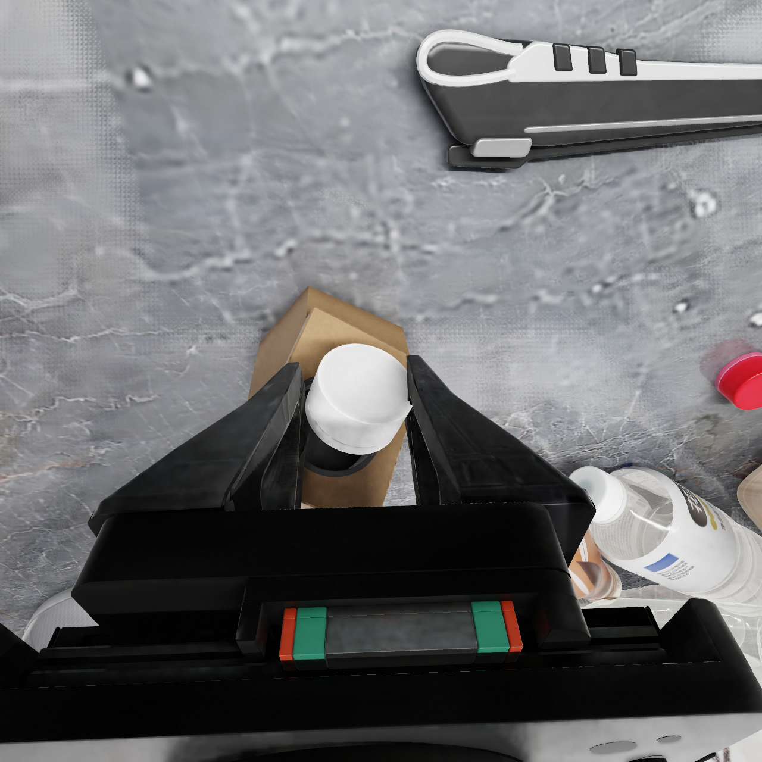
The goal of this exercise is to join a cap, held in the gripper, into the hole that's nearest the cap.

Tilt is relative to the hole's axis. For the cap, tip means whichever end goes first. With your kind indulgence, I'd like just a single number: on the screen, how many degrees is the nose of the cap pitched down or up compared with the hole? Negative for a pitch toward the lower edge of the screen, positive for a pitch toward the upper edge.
-20°
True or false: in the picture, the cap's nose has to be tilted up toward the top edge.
True
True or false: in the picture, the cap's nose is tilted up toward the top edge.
False
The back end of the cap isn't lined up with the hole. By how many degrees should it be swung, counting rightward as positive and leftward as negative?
+2°
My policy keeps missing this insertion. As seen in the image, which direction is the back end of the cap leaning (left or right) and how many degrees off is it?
Left, 2 degrees
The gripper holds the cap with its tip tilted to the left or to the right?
The tip is tilted to the right.
